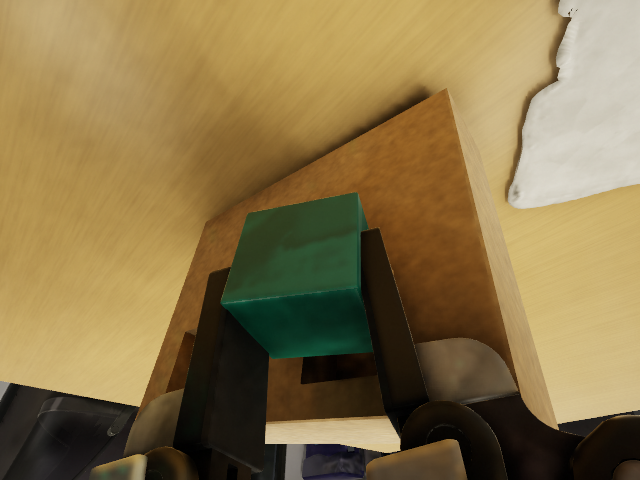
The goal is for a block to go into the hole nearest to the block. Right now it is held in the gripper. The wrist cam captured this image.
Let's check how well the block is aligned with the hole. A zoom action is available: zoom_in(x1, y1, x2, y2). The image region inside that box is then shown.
zoom_in(160, 190, 400, 430)
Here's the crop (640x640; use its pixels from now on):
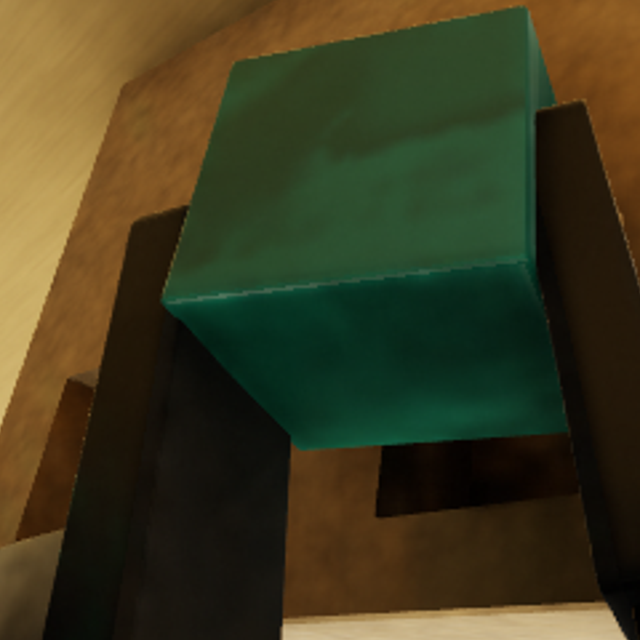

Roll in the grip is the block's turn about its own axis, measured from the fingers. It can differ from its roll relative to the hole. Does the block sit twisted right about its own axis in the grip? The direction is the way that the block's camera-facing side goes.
No

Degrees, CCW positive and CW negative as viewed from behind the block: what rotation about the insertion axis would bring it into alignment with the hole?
-3°

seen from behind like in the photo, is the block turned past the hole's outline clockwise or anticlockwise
anticlockwise

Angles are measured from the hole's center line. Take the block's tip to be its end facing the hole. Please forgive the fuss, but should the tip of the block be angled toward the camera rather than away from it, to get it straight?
Yes

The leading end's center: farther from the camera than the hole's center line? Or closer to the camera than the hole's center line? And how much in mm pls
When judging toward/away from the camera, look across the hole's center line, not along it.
Farther, 3 mm

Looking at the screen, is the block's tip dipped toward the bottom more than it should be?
Yes

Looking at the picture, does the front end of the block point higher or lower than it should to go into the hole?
lower

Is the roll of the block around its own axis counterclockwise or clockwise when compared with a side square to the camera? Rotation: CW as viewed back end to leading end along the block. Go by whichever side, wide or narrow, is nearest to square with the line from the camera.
Clockwise
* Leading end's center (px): [449, 315]
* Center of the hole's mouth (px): [498, 364]
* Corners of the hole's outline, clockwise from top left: [400, 276], [622, 210], [635, 486], [373, 519]
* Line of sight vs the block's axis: 36°
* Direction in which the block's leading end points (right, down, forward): [0.30, 0.66, 0.69]
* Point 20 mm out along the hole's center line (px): [374, 285]
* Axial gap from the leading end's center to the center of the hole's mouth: 7 mm
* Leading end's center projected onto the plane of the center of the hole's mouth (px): [489, 342]
